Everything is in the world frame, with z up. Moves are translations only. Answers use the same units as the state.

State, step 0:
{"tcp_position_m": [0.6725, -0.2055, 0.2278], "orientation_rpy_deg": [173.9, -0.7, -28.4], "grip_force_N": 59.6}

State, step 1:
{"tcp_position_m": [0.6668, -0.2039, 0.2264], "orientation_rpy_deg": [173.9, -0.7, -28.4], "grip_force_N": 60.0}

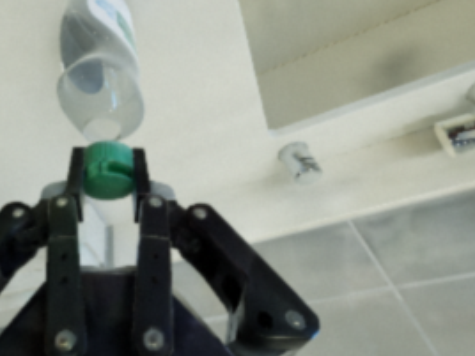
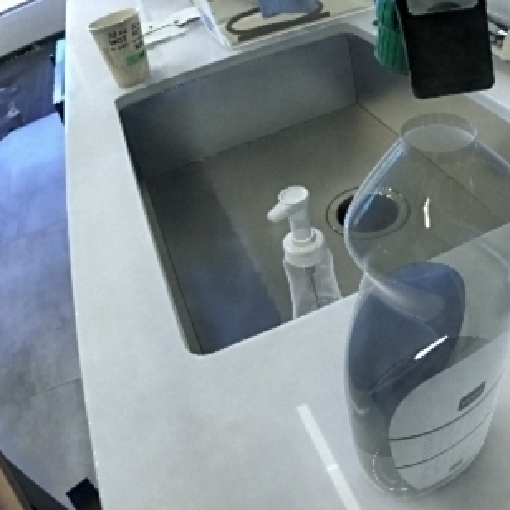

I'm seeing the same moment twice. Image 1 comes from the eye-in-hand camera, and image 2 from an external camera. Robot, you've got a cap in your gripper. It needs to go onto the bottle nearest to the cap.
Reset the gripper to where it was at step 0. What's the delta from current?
[0.0057, -0.0016, 0.0014]
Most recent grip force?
60.0 N
